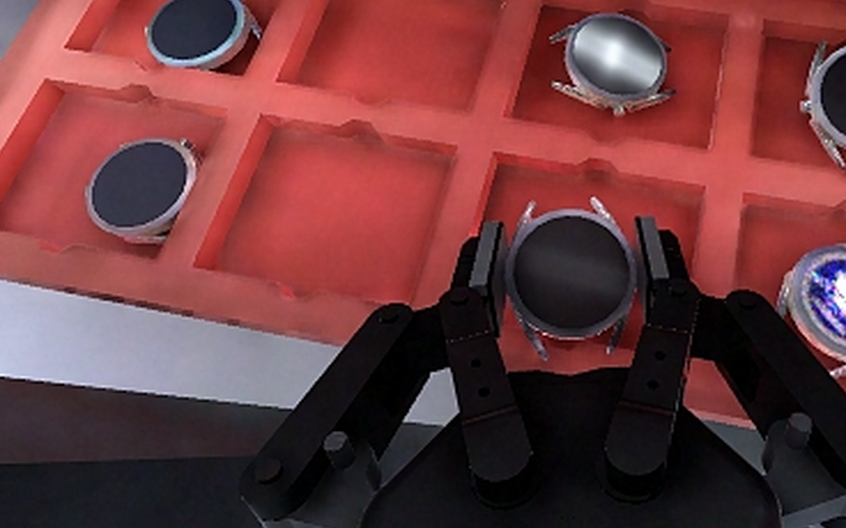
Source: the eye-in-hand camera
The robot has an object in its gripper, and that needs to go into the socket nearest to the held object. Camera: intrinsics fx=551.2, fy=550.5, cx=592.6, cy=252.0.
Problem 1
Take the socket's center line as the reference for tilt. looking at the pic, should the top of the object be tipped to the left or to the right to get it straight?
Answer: left
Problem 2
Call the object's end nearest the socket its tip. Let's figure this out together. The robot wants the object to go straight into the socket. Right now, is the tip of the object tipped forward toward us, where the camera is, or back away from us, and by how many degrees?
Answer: Back away from us, 6.5 degrees.
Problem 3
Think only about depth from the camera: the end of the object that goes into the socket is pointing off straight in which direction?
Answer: Away from the camera
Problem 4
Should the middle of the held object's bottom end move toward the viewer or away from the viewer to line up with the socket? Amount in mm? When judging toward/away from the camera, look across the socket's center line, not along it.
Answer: 15.7 mm away
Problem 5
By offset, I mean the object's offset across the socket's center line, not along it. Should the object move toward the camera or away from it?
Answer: away
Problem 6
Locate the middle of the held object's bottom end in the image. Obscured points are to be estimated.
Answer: [570, 277]
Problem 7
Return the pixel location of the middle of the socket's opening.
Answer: [580, 248]
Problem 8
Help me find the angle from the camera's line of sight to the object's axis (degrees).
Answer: 11.8
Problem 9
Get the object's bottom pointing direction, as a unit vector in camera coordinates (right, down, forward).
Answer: [-0.10, 0.24, 0.97]
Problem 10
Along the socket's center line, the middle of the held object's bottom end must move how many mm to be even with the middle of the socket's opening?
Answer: Hard to tell from this far: roughly 10 to 33 mm. A closer look would help.
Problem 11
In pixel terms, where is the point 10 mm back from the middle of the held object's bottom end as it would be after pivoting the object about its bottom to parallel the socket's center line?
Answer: [568, 268]
